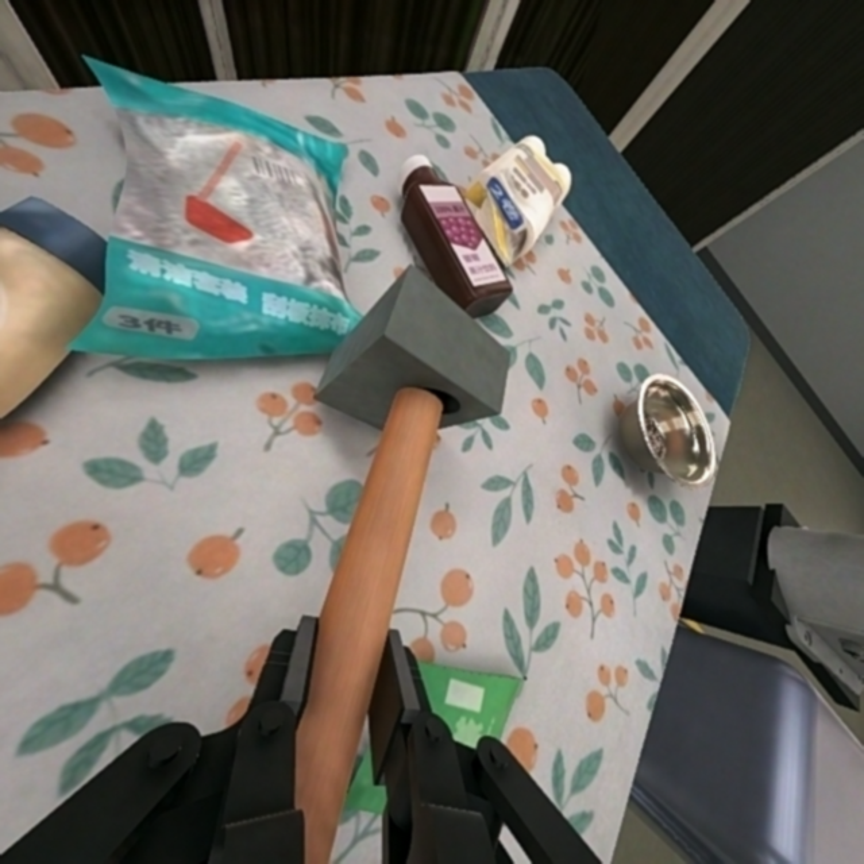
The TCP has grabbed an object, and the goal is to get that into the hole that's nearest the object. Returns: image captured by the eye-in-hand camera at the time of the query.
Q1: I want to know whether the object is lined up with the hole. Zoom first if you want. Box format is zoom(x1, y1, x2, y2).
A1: zoom(310, 350, 540, 580)
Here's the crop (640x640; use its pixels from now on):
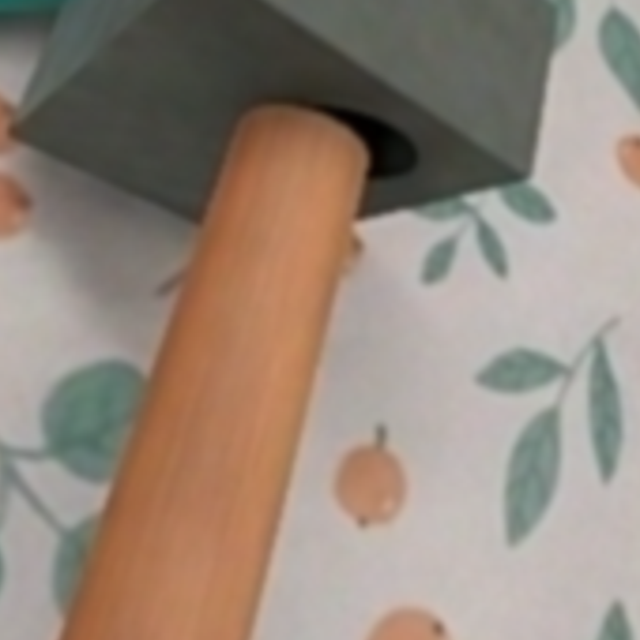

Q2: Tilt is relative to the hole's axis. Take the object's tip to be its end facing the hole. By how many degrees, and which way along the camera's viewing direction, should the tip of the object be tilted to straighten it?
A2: 2° toward the camera

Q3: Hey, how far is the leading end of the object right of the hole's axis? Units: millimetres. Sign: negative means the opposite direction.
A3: -8.5

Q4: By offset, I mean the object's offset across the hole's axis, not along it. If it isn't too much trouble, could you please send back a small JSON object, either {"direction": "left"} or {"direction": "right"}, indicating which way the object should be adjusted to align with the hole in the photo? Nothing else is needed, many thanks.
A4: {"direction": "right"}
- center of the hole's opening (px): [348, 144]
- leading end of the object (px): [304, 140]
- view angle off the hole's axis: 63°
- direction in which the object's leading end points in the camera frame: [0.23, -0.89, 0.39]
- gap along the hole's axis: 1.9 mm
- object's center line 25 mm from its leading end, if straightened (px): [271, 258]
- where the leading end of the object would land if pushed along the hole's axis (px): [307, 132]
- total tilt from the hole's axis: 2°
